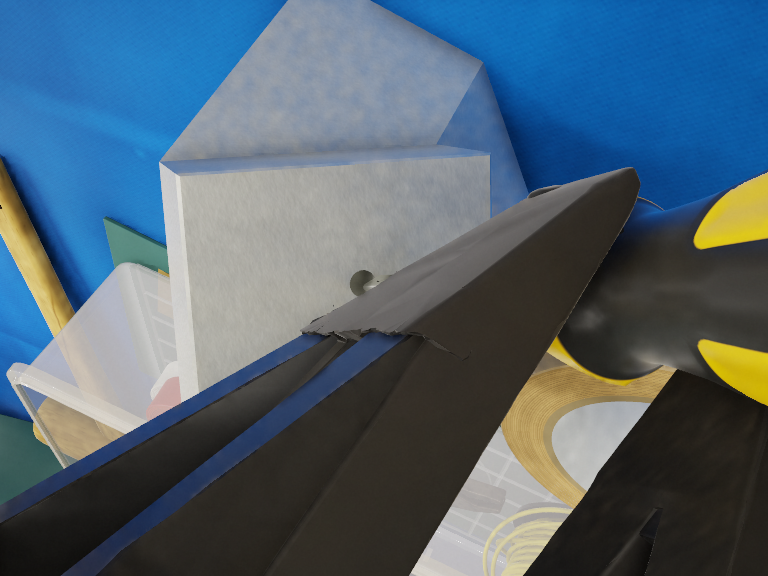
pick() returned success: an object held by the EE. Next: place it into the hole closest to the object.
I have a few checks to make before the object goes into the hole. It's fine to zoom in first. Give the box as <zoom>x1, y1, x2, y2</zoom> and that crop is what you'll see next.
<zoom>340, 250, 440, 350</zoom>
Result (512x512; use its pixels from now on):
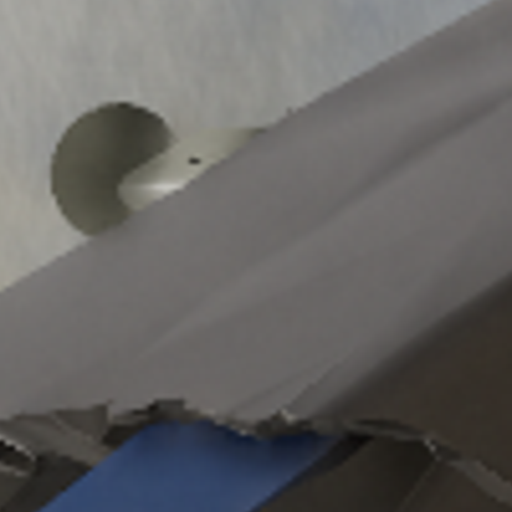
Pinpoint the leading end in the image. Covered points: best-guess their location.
(134, 189)
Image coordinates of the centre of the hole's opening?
(116, 172)
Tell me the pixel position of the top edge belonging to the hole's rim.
(116, 102)
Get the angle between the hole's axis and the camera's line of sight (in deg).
22
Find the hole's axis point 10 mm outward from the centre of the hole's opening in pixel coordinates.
(198, 224)
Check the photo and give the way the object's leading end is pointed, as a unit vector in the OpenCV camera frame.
[-0.37, -0.01, 0.93]
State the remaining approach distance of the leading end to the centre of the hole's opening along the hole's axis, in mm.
1.8 mm
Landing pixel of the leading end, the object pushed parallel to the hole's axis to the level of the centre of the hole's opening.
(120, 180)
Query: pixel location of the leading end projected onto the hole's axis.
(130, 181)
